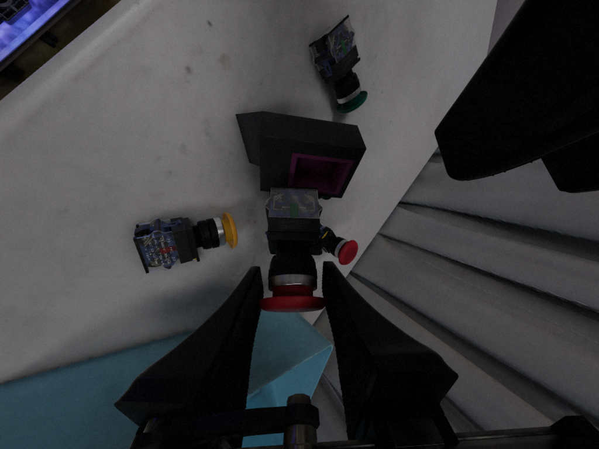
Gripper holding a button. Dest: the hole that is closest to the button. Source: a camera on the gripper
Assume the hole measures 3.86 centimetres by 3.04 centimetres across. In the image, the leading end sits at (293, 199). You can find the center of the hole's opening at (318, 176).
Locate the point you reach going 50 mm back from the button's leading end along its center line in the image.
(292, 264)
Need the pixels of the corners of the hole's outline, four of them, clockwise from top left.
(297, 157), (347, 163), (335, 191), (291, 187)
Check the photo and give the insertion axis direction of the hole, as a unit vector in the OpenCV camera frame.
[-0.03, -0.82, 0.57]
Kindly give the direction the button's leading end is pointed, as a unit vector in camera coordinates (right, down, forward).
[-0.01, -0.88, 0.47]
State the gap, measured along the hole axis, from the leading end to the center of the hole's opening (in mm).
21.2 mm
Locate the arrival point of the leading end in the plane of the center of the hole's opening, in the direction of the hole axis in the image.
(293, 179)
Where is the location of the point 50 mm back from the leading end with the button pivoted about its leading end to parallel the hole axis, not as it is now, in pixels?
(294, 261)
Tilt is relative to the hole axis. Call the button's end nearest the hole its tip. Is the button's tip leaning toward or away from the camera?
It's leaning toward the camera.
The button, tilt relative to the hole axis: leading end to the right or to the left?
Right
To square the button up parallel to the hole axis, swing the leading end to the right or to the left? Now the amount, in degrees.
Left, 2.0°
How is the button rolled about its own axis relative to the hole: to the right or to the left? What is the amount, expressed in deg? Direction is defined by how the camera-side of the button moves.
Left, 4.9°
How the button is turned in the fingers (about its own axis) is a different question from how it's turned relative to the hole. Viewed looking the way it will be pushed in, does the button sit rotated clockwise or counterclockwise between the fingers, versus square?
clockwise
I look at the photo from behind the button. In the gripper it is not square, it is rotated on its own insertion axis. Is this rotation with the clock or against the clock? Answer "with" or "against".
with
